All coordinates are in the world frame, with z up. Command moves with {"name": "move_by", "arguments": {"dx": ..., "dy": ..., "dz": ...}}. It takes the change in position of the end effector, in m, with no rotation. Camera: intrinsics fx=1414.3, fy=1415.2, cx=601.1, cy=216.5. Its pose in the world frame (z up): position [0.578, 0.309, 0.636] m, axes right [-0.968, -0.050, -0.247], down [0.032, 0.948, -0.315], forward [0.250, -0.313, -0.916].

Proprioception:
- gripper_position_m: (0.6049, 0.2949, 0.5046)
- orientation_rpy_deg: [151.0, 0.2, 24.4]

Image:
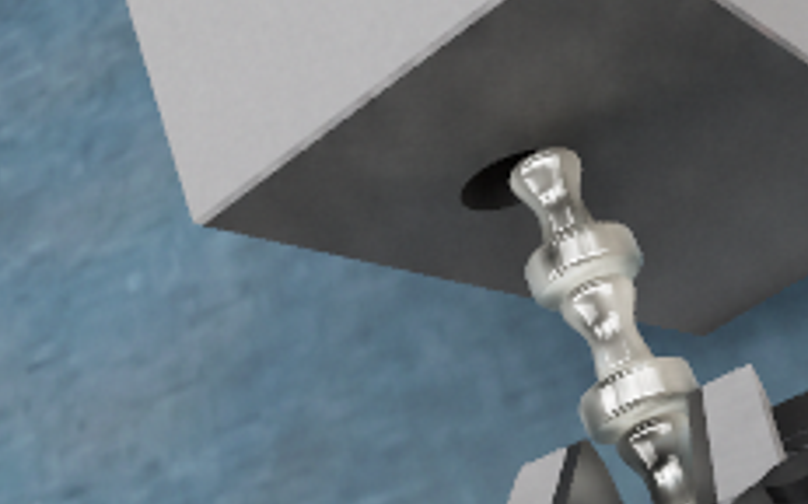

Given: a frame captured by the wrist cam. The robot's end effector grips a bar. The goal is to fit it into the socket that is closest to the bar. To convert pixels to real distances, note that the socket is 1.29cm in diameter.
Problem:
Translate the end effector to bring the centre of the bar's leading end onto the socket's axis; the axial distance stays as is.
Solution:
{"name": "move_by", "arguments": {"dx": 0.0043, "dy": 0.0020, "dz": -0.0080}}
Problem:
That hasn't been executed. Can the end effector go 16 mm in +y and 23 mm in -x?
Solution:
{"name": "move_by", "arguments": {"dx": -0.0230, "dy": 0.0160, "dz": 0.0000}}
